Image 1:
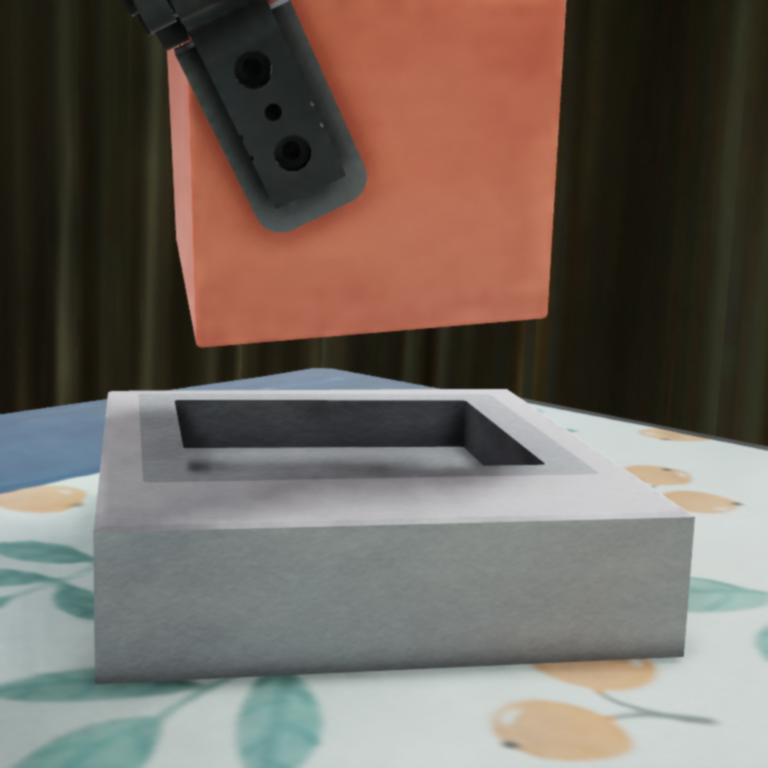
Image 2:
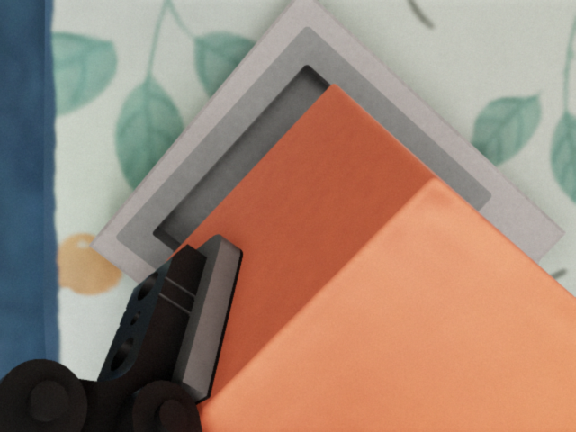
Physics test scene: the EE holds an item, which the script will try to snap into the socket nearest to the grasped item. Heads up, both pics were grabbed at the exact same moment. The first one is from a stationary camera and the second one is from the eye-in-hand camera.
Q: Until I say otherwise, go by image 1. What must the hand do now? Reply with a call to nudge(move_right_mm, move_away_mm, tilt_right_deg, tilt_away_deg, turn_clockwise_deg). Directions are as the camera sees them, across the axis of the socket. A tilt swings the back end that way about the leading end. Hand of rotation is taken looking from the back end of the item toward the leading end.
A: nudge(0.1, 3.7, 3, 14, 1)
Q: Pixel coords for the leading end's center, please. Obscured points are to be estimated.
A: [346, 277]
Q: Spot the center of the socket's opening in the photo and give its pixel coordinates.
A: [343, 429]
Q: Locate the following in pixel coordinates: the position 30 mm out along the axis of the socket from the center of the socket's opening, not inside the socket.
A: [346, 300]
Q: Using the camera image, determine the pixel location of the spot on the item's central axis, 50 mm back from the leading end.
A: [341, 49]
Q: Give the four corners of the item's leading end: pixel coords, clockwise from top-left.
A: [176, 241], [465, 221], [548, 319], [194, 349]
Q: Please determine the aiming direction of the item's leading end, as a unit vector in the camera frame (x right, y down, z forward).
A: [0.01, 0.91, 0.42]
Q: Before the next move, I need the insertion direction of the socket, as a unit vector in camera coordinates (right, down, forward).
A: [-0.03, 0.98, 0.18]
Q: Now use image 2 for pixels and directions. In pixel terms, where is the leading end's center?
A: [324, 253]
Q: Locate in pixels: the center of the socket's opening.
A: [305, 216]
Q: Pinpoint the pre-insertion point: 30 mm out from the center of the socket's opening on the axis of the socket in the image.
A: [314, 238]
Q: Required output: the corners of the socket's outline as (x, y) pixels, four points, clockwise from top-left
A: [301, 57], [457, 199], [310, 359], [152, 234]
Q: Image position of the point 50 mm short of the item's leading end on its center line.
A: [380, 367]
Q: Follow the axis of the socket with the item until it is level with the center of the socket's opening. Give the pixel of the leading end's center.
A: [312, 224]
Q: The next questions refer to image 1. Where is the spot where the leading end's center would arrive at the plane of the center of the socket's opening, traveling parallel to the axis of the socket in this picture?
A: [342, 432]
